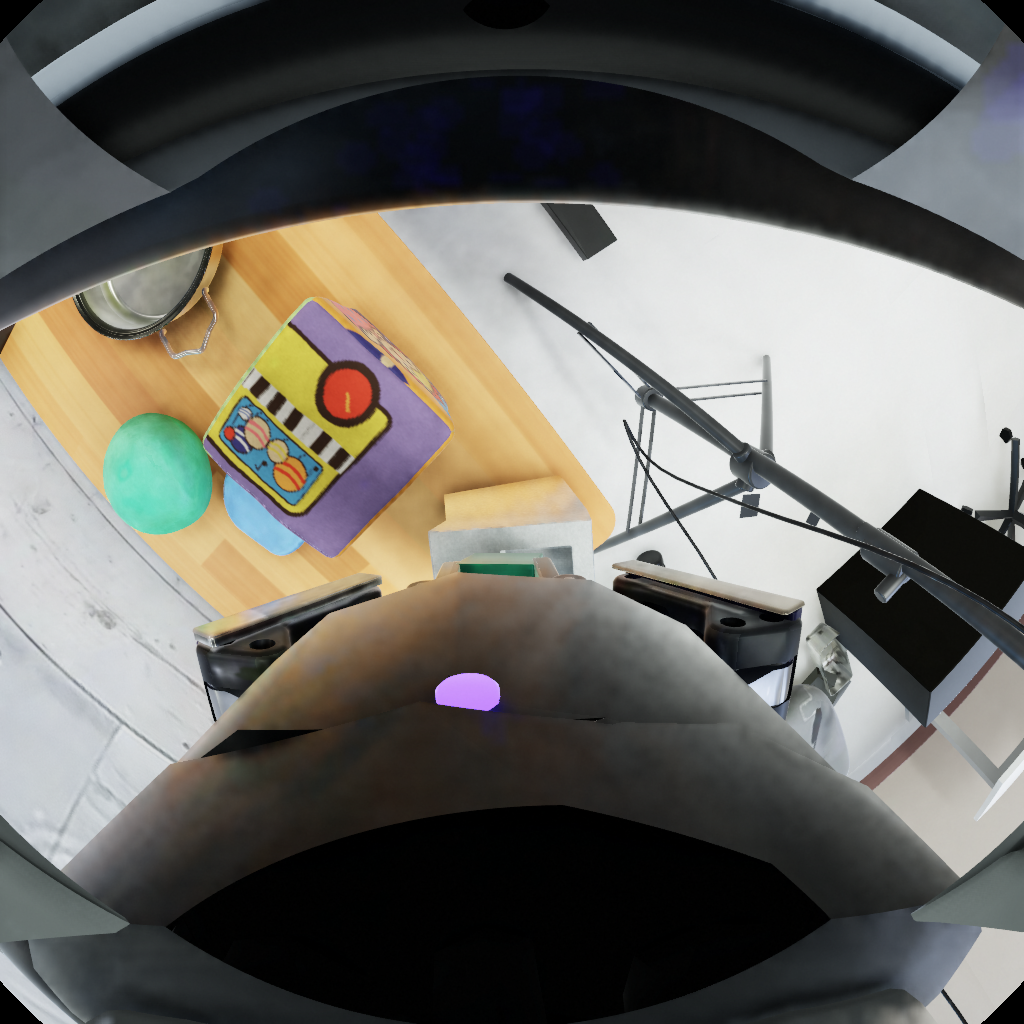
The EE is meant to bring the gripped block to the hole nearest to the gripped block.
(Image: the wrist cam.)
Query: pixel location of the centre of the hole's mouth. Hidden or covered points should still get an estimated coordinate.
(538, 582)
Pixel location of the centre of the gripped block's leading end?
(509, 586)
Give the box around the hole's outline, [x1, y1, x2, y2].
[499, 545, 576, 617]
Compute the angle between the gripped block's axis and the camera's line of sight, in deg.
16 deg
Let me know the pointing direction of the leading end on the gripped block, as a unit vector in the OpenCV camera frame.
[0.17, -0.07, 0.98]
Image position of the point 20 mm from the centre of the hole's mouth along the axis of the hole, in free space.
(536, 595)
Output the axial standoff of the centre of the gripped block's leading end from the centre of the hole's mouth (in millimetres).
4.7 mm
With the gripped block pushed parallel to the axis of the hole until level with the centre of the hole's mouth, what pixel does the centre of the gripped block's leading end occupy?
(510, 583)
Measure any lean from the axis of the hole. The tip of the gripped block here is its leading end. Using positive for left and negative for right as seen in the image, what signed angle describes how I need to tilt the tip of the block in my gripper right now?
5°
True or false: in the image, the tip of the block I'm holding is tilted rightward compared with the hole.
True
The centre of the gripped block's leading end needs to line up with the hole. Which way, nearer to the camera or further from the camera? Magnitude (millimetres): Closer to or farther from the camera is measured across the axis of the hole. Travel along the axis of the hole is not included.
Nearer, 3.8 mm
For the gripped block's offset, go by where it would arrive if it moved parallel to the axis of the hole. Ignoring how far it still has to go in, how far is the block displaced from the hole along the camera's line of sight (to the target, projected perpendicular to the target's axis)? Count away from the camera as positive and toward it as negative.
+3.8 mm
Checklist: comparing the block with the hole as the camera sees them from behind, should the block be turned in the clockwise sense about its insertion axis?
No
